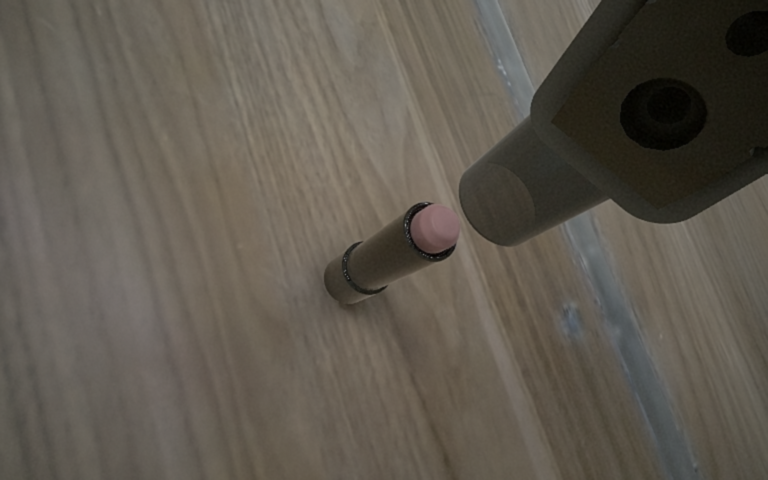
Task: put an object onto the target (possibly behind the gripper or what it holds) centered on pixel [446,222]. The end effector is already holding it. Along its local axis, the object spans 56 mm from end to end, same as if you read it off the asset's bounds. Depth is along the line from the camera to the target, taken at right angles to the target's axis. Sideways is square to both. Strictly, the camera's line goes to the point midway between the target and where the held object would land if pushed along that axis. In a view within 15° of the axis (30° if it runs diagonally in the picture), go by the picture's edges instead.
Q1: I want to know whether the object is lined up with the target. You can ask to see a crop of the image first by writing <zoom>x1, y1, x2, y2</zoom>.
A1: <zoom>350, 120, 590, 360</zoom>
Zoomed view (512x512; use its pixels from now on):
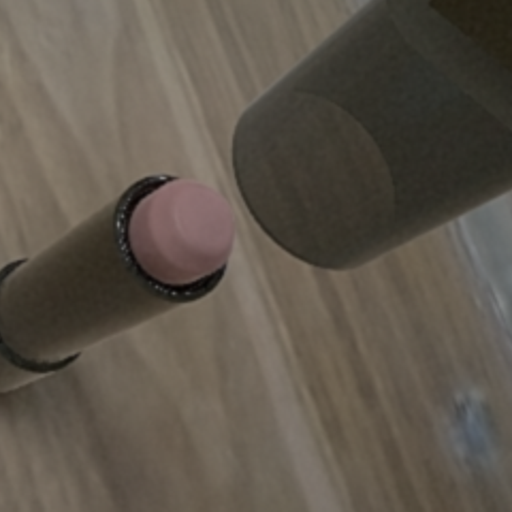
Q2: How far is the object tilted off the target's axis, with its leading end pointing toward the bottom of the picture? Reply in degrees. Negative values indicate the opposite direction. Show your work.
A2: Leading end at (317, 176)
10 mm back along its center line: (389, 127)
If it were straight, that would be at (395, 134)
The difference has a component of 8.6 px toward the top of the picture
At about 11.92 px/mm, that's 8.6 / 11.92 = 0.7 mm
Its rear end leans asin(0.7 / 10) = 4° that way, so its leading end points toward the bottom of the picture
=> 4
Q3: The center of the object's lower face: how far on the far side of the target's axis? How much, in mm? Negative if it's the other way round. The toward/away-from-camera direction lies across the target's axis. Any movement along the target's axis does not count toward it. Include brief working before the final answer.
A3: Leading end at (317, 176), target at (206, 218)
Gap along the axis ≈ 19.4 mm
Pushed straight on, it lands at (203, 238)
Its miss has a component of 12.1 px to the near side
Scale that way ≈ 7.04 px/mm
Offset = 12.1 / 7.04 = 1.7 mm
=> -1.7
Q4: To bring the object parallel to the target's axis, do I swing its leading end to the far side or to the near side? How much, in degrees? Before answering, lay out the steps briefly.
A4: If it were straight, the object would be seen about 46° from end-on
It's seen about 45° from end-on
Its rear end leans 46 - 45 = 1° to the near side, so its leading end points to the far side
=> Near side, 1 degree
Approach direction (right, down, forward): [-0.42, 0.28, 0.86]
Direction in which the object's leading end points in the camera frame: [-0.38, 0.34, 0.86]
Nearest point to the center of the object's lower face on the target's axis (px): (319, 153)
